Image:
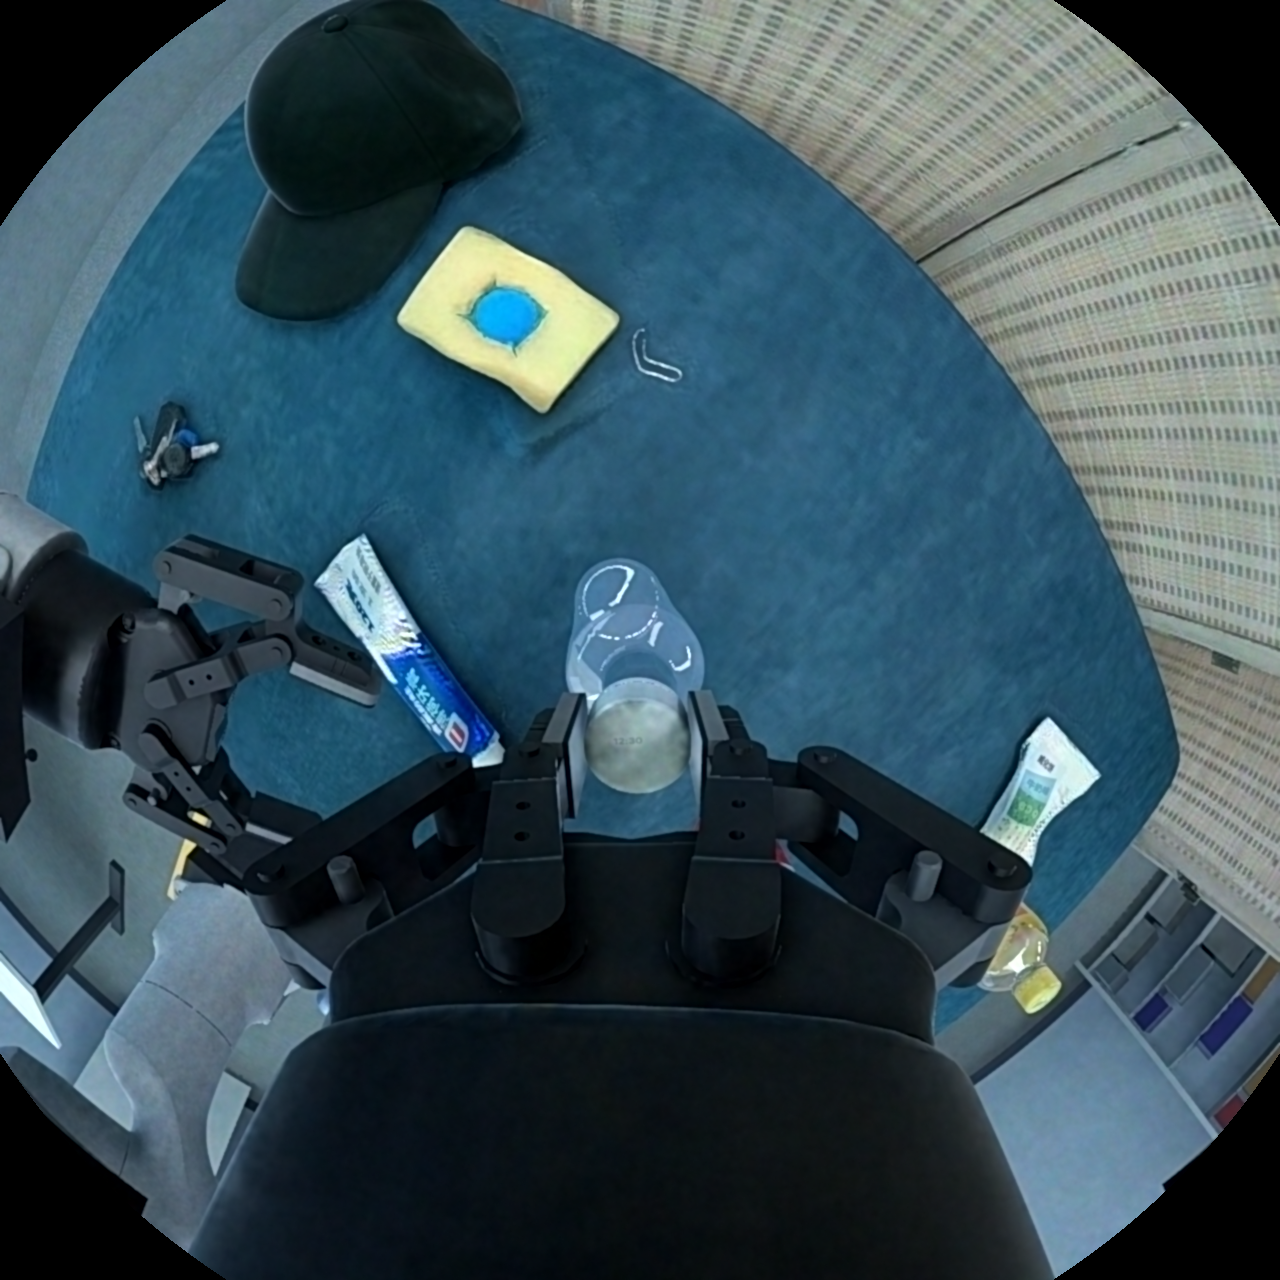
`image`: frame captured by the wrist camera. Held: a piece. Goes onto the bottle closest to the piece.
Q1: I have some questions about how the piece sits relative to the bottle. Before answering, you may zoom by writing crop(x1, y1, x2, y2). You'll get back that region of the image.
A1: crop(520, 630, 690, 800)
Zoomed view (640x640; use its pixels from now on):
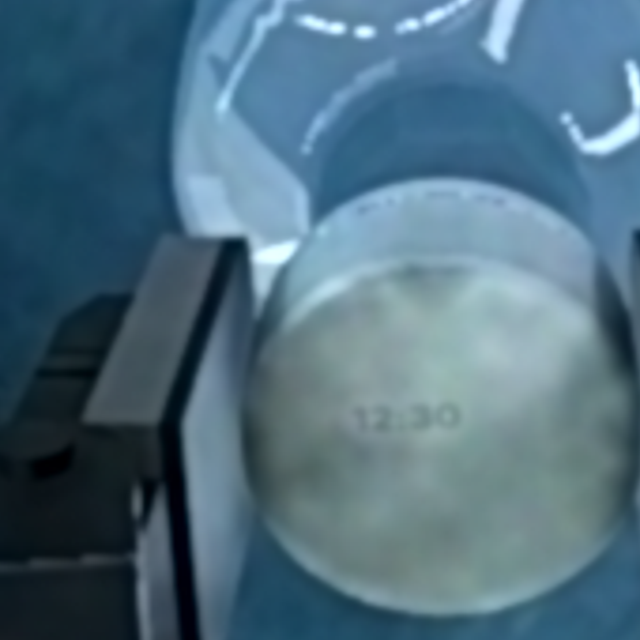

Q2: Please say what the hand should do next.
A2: Tilt the piece's rear end 5.0° right, pivoting on its leading end. Move the piece 2.6 mm right and 1.8 mm toward the camera. Then push it straight on.
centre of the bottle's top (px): (457, 256)
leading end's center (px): (444, 352)
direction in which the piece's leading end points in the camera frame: [0.01, -0.29, 0.96]
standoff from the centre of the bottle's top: 15.8 mm
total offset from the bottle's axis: 3.1 mm
